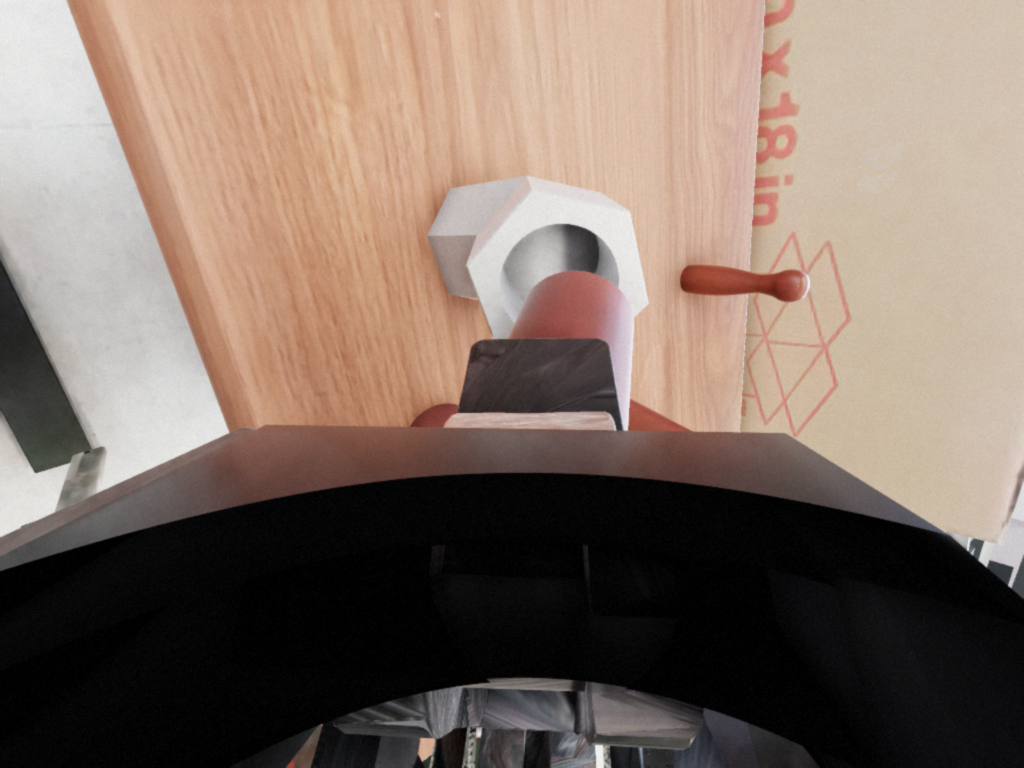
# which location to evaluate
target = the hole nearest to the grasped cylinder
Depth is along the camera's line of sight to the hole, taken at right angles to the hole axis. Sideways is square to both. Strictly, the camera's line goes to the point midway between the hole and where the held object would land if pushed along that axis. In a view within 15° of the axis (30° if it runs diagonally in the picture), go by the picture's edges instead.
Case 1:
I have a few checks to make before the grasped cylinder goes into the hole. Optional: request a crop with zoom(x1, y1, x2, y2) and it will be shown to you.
zoom(420, 150, 700, 430)
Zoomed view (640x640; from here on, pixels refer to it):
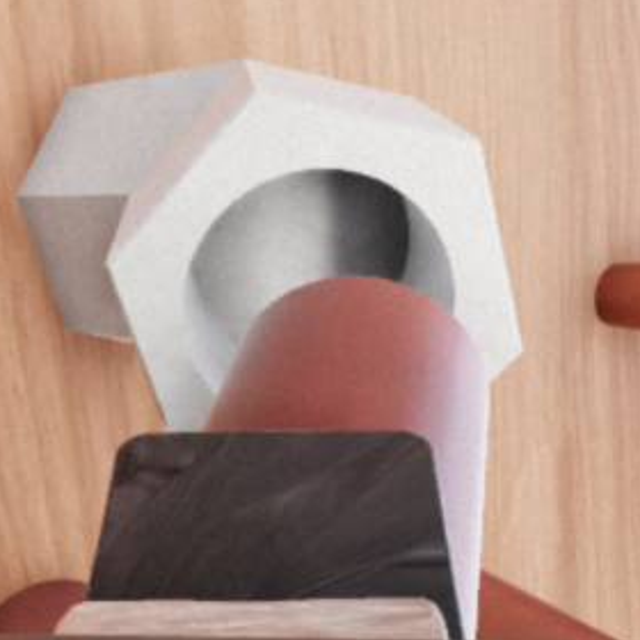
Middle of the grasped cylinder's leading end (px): (356, 394)
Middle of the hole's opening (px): (318, 309)
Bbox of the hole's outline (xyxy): [182, 168, 454, 436]
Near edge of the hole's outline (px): (274, 177)
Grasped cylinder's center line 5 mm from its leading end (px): (350, 419)
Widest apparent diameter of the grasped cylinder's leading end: 258 px
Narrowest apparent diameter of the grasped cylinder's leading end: 222 px
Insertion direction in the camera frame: [0.00, -0.46, 0.89]
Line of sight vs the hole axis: 17 degrees
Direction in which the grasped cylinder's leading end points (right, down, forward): [0.22, -0.60, 0.77]
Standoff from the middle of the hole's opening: 20 mm

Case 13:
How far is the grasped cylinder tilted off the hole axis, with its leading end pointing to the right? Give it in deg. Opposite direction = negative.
16

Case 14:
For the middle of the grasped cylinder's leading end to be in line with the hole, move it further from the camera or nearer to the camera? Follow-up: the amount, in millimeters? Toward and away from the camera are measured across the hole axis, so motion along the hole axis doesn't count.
Nearer, 4 mm
